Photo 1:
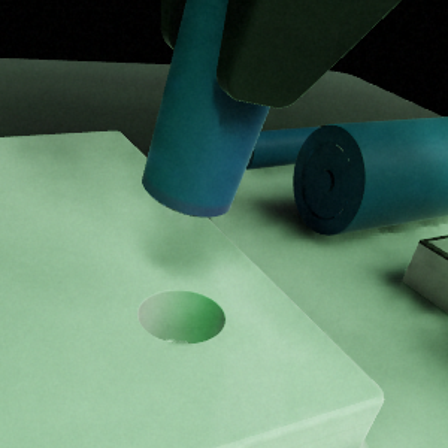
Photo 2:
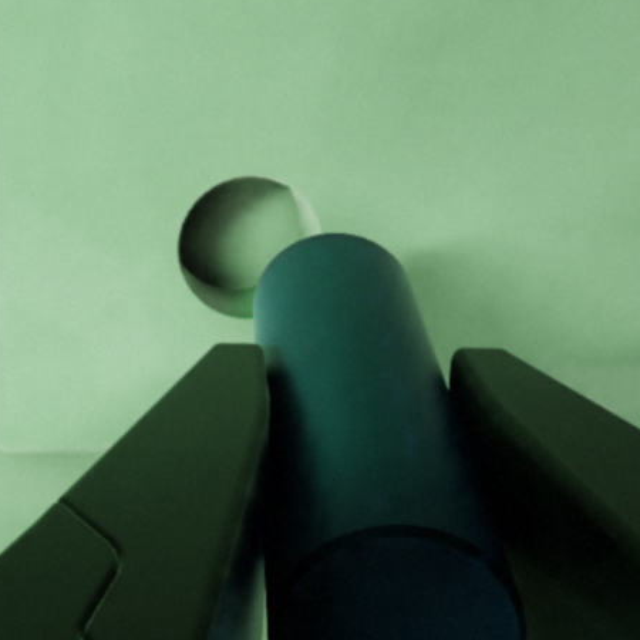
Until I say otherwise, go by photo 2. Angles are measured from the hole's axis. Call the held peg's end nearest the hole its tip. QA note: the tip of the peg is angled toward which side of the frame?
Right
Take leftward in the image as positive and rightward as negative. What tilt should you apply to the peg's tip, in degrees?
7°
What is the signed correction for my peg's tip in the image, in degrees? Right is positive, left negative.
-7°
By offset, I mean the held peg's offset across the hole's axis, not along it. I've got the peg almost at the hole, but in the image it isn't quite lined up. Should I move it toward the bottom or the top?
top
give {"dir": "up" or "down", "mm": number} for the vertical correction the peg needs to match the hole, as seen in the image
{"dir": "up", "mm": 1.2}
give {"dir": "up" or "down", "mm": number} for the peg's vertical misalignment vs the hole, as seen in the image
{"dir": "down", "mm": 1.2}
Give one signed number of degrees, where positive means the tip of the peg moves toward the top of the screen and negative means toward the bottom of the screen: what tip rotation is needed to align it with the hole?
-10
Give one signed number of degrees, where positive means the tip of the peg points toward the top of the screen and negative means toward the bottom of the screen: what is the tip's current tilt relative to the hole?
10
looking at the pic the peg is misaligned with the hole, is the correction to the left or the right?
to the left
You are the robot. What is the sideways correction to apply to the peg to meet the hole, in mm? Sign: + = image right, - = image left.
-5.1 mm
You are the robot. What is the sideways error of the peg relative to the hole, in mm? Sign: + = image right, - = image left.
+5.1 mm
